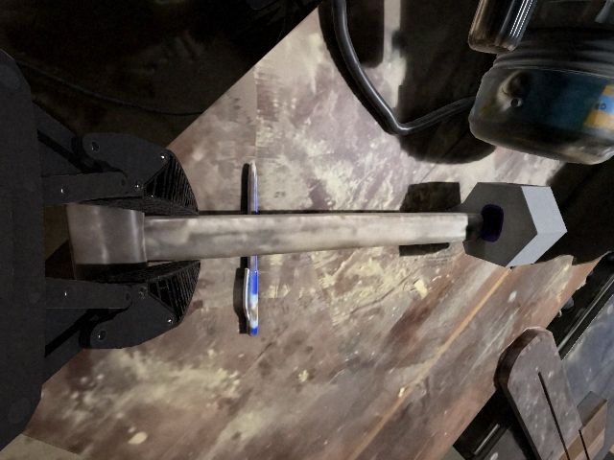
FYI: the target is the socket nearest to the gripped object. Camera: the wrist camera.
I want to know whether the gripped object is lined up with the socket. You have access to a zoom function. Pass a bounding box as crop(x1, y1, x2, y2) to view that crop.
crop(380, 180, 510, 310)
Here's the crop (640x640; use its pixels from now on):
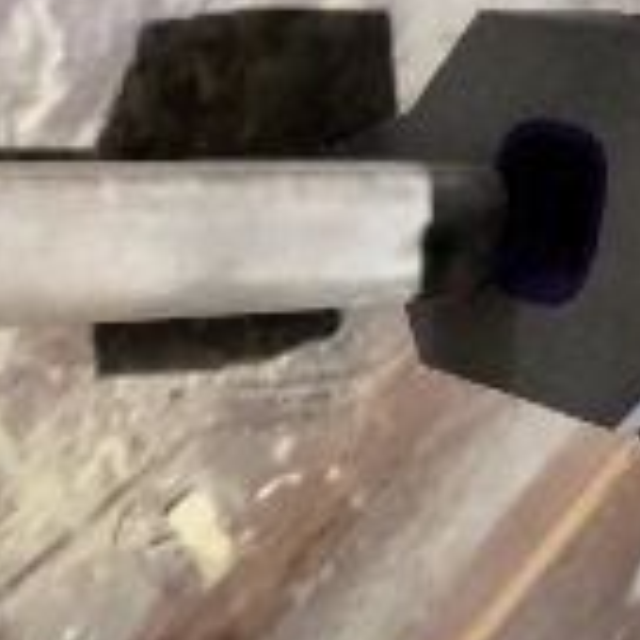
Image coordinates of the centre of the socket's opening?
(542, 212)
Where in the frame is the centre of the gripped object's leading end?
(467, 229)
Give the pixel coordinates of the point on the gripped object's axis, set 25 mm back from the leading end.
(373, 233)
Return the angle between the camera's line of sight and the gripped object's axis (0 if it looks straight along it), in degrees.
38
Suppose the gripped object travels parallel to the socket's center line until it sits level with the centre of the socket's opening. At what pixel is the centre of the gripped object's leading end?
(480, 228)
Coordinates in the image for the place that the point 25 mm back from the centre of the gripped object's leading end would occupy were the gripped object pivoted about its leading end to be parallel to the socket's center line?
(371, 235)
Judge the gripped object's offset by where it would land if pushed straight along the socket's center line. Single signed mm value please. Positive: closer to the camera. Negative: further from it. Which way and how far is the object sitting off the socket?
-13
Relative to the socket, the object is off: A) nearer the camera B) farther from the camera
B
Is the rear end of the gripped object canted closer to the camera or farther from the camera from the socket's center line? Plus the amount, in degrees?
1 degree closer
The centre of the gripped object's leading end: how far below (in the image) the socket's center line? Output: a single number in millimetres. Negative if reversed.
2
